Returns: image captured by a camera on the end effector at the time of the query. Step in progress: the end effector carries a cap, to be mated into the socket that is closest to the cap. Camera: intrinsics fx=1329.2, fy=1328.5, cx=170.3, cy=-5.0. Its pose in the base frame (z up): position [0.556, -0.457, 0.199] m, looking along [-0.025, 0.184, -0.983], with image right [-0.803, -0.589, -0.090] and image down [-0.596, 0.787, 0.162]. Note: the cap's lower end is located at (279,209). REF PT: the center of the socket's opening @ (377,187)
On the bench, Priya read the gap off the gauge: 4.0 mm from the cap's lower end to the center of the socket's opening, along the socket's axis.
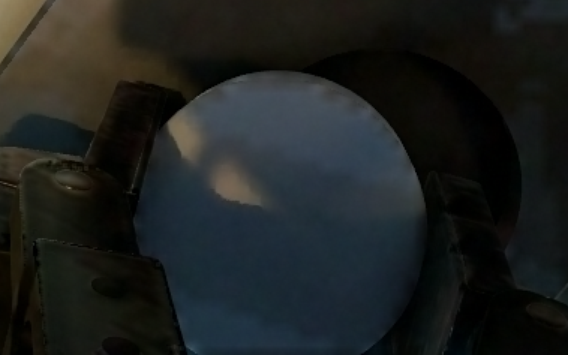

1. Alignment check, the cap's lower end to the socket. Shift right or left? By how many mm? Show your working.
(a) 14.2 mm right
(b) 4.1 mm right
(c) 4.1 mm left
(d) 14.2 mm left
Leading end at (279,209), socket at (377,187)
Gap along the axis ≈ 4.0 mm
Pushed straight in, it lands at (279,200)
Its miss has a component of 98.8 px left
Scale that way ≈ 6.98 px/mm
Offset = 98.8 / 6.98 = 14.2 mm
Answer: a

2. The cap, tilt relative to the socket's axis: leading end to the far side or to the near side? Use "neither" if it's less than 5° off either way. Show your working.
If it were straight, the cap would be seen about 18° from end-on
It's seen about 9° from end-on
Its tail end leans 18 - 9 = 9° to the near side, so its leading end points to the far side
Answer: Far side

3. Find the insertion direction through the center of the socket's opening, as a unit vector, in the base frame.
[0.00, 0.00, -1.00]

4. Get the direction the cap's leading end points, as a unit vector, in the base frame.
[-0.12, 0.11, -0.99]

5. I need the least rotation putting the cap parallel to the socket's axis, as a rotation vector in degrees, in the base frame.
[-6, -7, 0]

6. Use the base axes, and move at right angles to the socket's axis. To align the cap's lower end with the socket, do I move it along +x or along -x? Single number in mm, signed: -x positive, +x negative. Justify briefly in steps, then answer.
Move right ≈ 14.2 mm, along [-0.74, -0.67, 0.00]
Move to the far side ≈ -1.0 mm, along [-0.67, 0.74, 0.00]
x: 14.2 × -0.74 + -1.0 × -0.67 = -9.8 mm
Answer: 9.8

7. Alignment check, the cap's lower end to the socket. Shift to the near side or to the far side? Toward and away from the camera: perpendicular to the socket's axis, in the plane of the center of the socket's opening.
Near side

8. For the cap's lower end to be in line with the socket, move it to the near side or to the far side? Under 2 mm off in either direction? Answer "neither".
neither

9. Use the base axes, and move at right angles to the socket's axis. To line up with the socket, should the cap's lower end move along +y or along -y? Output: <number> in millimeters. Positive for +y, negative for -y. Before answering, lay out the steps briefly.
Move right ≈ 14.2 mm, along [-0.74, -0.67, 0.00]
Move to the far side ≈ -1.0 mm, along [-0.67, 0.74, 0.00]
y: 14.2 × -0.67 + -1.0 × 0.74 = -10.3 mm
Answer: -10.3
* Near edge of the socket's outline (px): (366,49)
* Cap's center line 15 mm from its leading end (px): (274,227)
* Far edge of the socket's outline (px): (387,321)
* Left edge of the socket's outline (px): (236,197)
